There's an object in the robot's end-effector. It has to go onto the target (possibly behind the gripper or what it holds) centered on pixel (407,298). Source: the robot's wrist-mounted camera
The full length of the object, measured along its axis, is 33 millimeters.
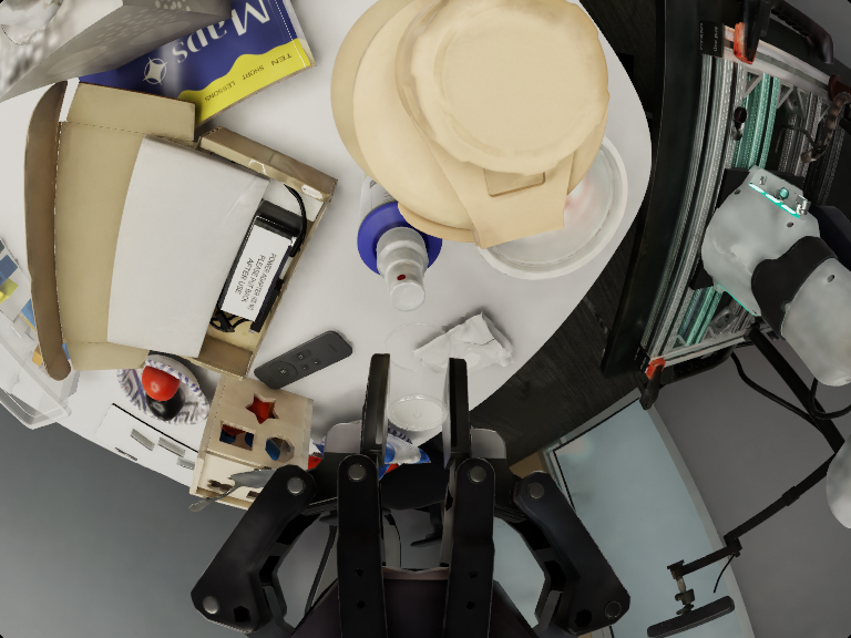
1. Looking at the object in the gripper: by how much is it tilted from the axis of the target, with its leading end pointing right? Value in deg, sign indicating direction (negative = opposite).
6.2

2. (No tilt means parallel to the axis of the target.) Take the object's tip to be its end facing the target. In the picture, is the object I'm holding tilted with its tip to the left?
No
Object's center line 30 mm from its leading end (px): [417, 408]
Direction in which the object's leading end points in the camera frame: [-0.01, -0.64, 0.77]
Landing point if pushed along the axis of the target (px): [410, 298]

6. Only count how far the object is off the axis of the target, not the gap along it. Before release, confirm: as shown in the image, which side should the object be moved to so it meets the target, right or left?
Left

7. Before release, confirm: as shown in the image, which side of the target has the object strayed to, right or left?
Right
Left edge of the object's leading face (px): [384, 350]
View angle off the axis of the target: 37.6°
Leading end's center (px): [418, 348]
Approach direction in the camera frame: [-0.12, -0.65, 0.75]
